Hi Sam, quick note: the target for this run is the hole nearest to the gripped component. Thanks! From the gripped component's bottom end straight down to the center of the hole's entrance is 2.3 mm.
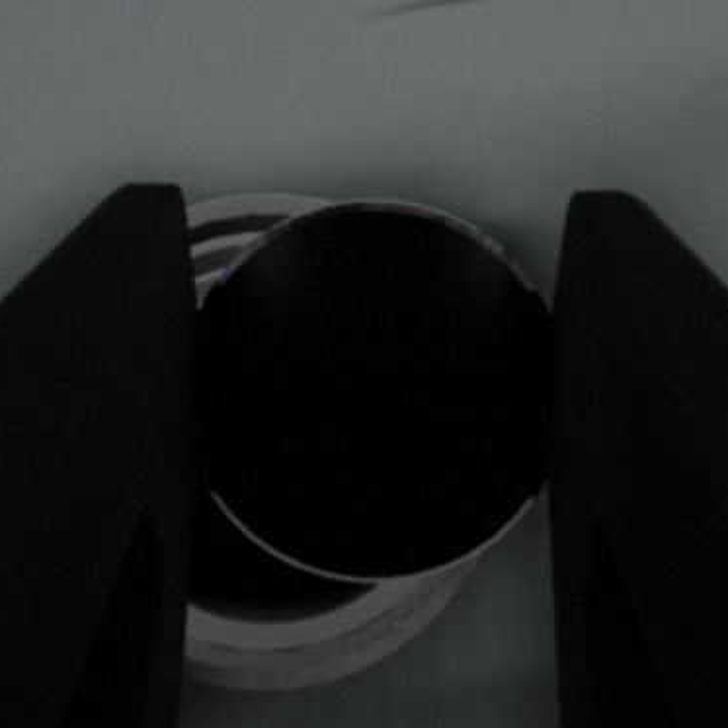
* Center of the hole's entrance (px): (270, 470)
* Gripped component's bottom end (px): (373, 382)
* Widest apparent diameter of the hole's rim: 406 px
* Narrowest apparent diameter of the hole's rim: 390 px
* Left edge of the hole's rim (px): (65, 474)
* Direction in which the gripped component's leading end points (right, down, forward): [0.03, -0.08, 1.00]
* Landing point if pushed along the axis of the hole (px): (369, 373)
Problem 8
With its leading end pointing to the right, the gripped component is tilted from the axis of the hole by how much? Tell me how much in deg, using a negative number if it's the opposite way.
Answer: 6
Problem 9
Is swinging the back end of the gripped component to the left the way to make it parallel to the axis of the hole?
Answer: No
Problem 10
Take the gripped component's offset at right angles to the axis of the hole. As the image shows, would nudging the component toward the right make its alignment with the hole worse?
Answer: Yes
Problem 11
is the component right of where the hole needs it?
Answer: yes
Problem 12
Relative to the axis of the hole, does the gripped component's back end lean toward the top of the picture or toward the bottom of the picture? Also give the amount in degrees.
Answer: 0°
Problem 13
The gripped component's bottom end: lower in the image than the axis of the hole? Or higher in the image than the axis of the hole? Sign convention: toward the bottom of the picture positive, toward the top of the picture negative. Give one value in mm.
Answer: -5
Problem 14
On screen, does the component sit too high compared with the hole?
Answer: Yes
